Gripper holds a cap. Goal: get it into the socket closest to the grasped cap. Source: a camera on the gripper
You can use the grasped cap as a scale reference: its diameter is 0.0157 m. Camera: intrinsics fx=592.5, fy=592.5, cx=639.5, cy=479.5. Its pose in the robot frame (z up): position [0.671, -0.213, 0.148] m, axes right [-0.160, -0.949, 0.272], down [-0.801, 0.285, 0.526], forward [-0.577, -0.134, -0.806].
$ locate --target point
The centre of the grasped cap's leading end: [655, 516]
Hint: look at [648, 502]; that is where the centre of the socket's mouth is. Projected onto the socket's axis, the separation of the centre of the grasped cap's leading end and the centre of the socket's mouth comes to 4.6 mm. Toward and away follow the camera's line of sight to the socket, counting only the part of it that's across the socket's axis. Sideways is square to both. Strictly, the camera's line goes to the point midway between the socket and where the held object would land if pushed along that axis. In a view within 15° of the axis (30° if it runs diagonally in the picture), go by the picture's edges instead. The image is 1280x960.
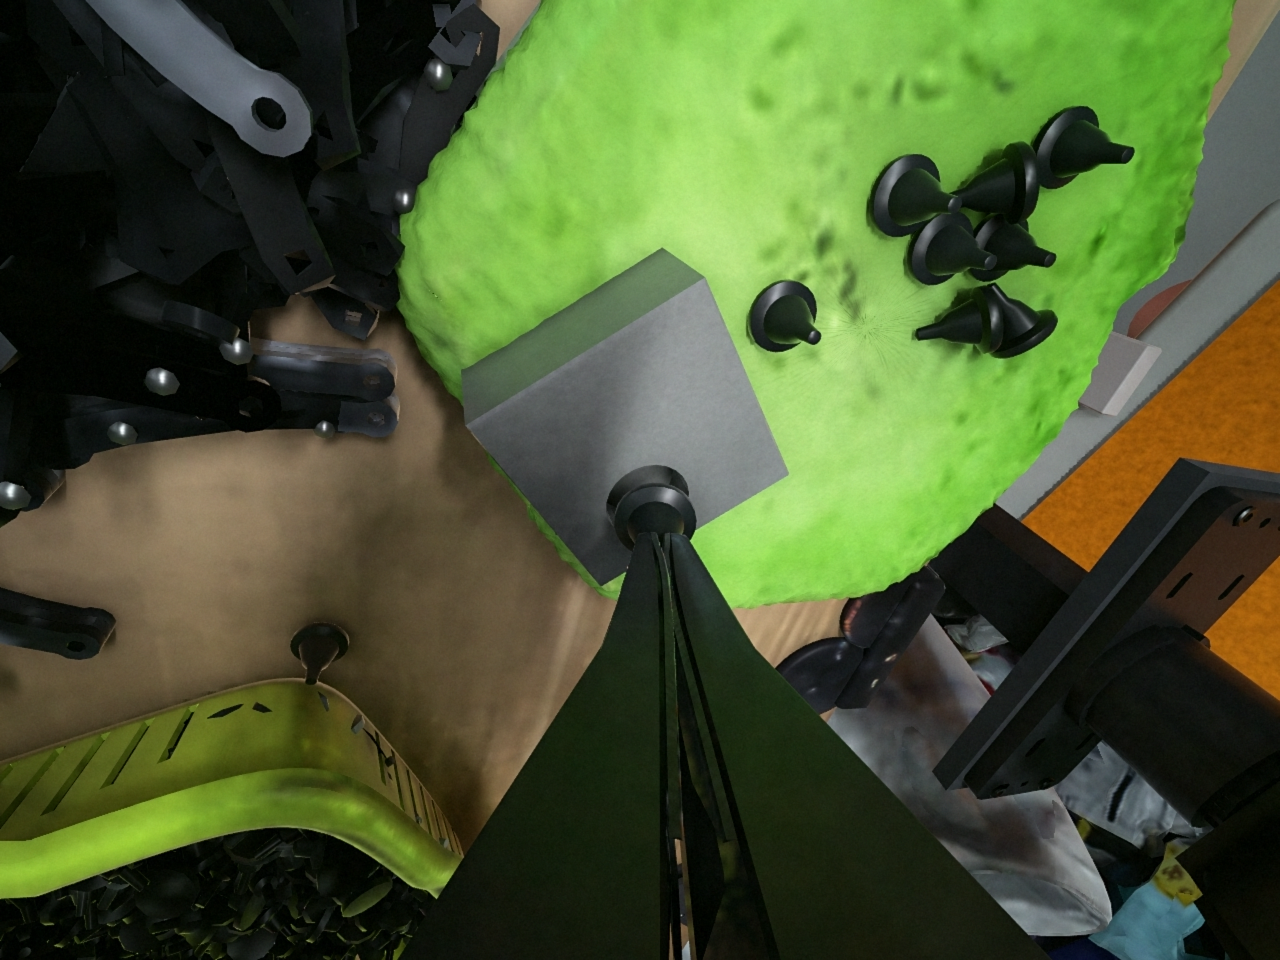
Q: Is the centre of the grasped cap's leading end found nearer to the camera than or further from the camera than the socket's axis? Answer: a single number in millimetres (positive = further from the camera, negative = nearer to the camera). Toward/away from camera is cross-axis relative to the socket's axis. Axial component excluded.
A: +0.2

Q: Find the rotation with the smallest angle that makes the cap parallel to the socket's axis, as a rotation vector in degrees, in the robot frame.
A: [14, -9, 0]

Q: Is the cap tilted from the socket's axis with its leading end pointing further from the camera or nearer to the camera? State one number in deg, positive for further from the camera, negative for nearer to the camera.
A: +12.2

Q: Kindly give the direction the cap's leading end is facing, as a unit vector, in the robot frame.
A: [-0.16, -0.24, -0.96]

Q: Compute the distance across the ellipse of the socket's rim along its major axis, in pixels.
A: 87 px

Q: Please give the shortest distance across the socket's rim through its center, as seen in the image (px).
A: 68 px

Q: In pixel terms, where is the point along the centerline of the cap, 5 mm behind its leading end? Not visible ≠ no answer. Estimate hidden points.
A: [655, 529]

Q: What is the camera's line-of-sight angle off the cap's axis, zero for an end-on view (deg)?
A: 30.1°

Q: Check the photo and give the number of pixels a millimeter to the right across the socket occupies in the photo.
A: 5.0

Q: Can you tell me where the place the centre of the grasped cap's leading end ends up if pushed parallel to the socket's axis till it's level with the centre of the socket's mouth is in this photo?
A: [648, 502]

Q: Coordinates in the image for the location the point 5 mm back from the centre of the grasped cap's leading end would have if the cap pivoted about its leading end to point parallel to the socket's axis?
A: [662, 531]
